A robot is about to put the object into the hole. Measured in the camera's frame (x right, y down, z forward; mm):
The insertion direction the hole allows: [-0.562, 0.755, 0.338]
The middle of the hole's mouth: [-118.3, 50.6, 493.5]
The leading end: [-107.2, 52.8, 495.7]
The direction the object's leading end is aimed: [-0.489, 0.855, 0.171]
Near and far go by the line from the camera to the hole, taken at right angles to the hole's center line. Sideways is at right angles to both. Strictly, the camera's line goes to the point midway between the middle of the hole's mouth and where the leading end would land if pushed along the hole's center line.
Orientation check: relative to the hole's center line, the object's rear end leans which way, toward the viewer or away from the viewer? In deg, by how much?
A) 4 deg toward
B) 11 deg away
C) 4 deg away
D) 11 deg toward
B
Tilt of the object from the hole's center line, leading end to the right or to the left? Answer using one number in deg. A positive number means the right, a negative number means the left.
5
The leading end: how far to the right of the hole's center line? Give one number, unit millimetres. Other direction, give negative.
11
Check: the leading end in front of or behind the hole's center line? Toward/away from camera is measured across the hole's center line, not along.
behind
